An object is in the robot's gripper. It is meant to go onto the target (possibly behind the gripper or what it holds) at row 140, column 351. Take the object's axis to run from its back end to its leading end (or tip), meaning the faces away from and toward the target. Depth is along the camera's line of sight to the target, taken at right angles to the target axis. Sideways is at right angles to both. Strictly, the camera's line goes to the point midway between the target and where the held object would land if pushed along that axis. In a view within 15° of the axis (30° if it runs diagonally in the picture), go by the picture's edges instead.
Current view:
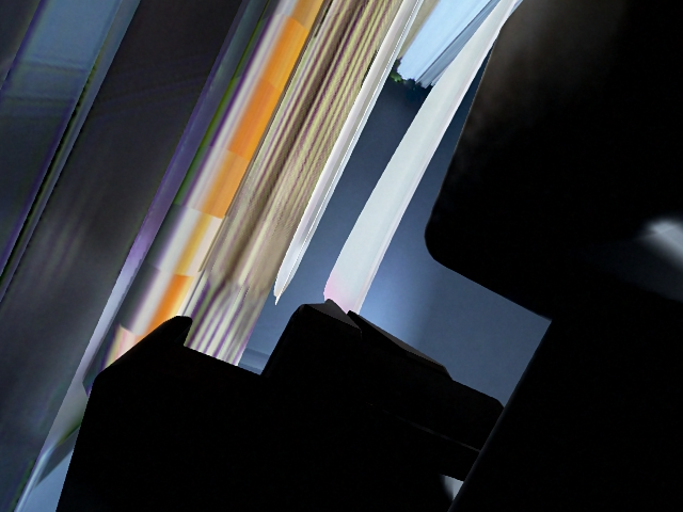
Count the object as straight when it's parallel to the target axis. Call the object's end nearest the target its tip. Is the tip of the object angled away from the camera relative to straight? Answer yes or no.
yes
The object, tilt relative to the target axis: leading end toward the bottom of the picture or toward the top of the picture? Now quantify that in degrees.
0 deg
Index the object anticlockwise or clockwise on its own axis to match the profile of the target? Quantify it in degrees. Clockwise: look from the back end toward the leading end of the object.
4 deg clockwise
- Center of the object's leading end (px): (385, 184)
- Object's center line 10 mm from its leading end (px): (397, 191)
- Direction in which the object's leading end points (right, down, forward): [-0.88, -0.44, -0.17]
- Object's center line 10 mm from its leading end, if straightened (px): (397, 191)
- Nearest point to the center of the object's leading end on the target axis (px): (393, 166)
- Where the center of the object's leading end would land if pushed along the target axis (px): (342, 160)
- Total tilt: 4 deg
